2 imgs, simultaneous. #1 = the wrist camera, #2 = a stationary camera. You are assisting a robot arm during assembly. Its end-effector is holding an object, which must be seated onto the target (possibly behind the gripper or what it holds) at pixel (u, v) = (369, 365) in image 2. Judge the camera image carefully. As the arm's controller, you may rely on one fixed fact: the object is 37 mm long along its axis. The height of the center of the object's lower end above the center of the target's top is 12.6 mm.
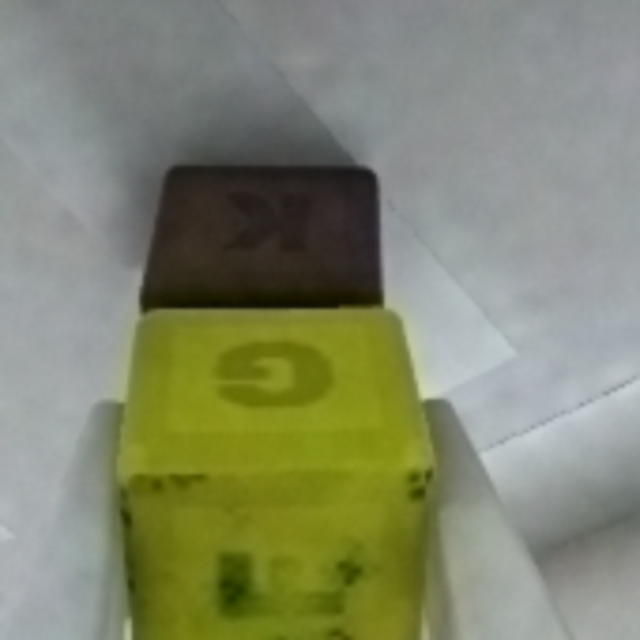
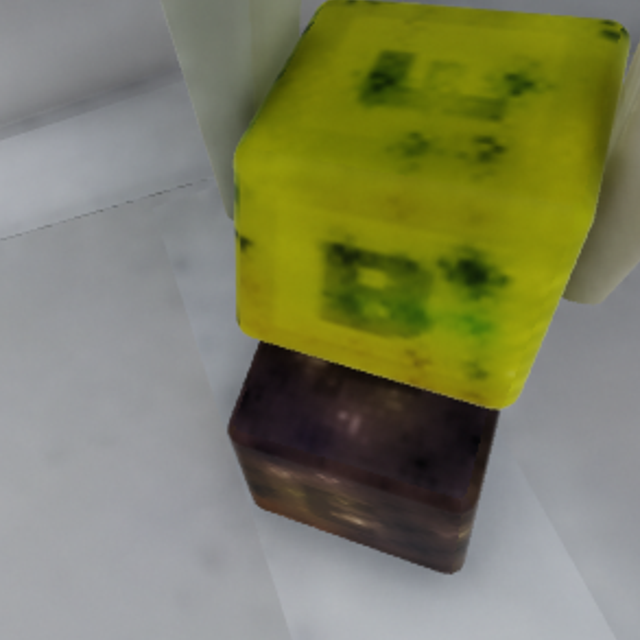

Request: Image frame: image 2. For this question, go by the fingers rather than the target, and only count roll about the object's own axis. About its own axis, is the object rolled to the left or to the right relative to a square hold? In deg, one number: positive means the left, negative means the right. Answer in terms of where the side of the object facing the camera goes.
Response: -1
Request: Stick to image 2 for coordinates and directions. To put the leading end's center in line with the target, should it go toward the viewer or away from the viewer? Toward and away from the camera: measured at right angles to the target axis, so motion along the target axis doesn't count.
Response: Toward
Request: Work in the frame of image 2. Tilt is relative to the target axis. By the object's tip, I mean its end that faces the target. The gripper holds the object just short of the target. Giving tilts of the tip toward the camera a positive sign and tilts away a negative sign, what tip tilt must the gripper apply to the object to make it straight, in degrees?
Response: -9°
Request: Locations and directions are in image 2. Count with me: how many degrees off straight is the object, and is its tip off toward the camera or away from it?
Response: 9 degrees, toward the camera.
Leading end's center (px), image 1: (268, 409)
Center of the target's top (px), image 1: (262, 386)
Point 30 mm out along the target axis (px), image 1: (251, 534)
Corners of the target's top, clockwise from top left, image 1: (140, 297), (380, 302), (372, 463), (157, 457)
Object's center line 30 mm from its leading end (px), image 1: (275, 546)
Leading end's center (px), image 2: (394, 285)
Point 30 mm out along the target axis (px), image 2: (364, 258)
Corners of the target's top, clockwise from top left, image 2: (291, 256), (521, 298), (470, 507), (224, 430)
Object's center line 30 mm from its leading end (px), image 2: (425, 125)
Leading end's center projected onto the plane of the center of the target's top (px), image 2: (394, 327)
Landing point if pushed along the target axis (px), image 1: (272, 350)
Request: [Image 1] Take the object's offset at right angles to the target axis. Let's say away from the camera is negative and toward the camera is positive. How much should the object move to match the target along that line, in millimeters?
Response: -7.8 mm
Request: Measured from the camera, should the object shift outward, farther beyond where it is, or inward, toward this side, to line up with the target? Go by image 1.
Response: Outward
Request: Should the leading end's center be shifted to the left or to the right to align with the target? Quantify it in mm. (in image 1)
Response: Left, 1.3 mm
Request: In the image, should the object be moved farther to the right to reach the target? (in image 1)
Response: No
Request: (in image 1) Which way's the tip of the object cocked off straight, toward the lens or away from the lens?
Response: Away
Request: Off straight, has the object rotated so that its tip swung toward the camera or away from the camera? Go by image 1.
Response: Away from the camera
